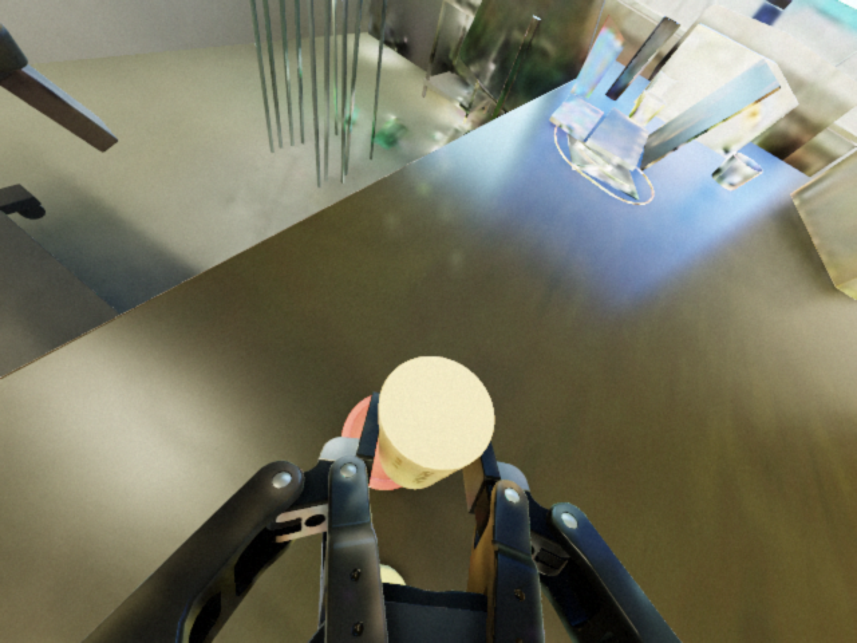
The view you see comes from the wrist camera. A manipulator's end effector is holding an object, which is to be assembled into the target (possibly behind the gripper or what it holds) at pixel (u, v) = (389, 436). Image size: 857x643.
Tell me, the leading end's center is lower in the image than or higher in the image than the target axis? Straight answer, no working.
Lower
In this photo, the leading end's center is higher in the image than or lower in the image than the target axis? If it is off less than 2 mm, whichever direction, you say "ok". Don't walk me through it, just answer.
Lower
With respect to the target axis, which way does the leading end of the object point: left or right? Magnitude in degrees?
Right, 4°
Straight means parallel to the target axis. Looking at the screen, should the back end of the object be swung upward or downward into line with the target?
downward
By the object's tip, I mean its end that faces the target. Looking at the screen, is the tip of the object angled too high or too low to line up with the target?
Too low
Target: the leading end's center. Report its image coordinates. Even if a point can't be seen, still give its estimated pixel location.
[414, 448]
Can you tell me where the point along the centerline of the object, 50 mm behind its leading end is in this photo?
[437, 407]
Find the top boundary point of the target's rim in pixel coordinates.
[391, 398]
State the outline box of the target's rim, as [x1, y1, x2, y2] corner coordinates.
[349, 398, 426, 480]
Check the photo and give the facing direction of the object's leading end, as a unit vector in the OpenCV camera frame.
[-0.22, 0.64, 0.73]
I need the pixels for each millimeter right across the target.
1.7
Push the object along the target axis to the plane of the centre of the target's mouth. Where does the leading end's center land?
[405, 453]
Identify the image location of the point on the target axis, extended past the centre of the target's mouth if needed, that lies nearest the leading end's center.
[396, 429]
